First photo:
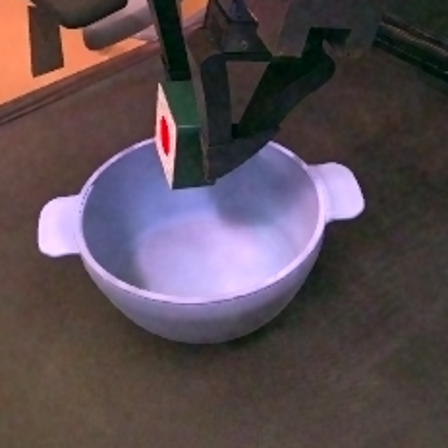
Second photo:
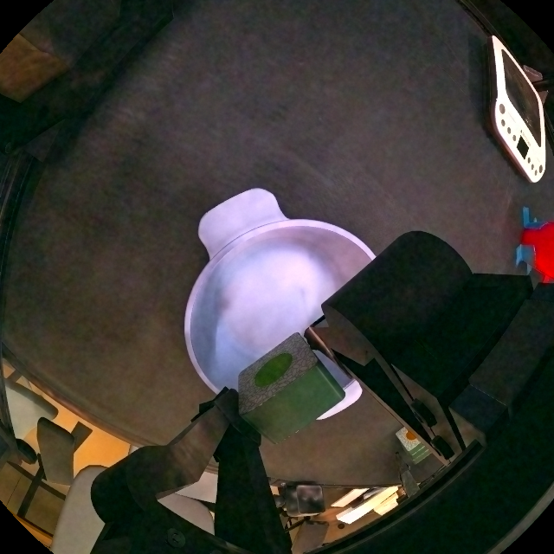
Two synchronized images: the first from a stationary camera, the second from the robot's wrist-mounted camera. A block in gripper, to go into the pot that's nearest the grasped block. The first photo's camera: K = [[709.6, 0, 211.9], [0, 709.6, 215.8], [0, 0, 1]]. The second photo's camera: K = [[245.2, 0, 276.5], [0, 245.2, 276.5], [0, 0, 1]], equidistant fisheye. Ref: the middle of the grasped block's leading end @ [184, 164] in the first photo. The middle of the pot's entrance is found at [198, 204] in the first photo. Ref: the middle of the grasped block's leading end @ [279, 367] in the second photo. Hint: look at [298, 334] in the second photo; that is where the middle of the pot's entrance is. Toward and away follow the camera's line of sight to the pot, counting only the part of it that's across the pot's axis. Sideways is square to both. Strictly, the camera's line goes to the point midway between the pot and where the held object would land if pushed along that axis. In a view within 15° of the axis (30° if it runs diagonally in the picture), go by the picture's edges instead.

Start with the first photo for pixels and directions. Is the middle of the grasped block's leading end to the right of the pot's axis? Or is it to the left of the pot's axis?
left
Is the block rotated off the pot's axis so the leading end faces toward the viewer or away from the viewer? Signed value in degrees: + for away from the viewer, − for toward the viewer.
2.5
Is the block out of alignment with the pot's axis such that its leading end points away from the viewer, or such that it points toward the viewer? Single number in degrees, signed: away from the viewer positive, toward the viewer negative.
2.5
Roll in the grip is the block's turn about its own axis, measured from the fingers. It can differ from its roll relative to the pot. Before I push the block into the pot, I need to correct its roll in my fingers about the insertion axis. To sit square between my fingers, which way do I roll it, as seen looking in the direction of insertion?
Counterclockwise
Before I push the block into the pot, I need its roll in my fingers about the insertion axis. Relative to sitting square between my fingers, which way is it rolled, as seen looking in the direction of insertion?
Clockwise
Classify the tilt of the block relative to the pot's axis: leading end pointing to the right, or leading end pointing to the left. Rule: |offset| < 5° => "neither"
left
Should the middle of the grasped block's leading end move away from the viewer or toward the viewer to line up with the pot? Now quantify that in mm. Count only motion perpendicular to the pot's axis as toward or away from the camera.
16.0 mm toward
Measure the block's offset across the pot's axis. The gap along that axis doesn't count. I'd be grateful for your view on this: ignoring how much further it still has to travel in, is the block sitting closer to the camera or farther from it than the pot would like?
farther
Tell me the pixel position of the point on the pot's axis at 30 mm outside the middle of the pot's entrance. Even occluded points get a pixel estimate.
[193, 155]
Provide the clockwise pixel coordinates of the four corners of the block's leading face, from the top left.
[155, 143], [196, 139], [214, 187], [171, 192]
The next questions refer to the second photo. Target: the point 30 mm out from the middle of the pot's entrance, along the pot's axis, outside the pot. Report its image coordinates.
[315, 365]
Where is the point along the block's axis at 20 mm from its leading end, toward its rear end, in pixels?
[286, 386]
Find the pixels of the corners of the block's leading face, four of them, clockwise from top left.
[238, 372], [296, 330], [319, 360], [264, 399]
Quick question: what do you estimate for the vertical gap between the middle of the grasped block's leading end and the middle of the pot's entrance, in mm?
12.5
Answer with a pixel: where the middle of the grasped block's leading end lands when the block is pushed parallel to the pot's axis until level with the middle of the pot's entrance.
[275, 354]
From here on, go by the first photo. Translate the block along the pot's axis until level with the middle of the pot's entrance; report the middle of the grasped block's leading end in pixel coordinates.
[186, 184]
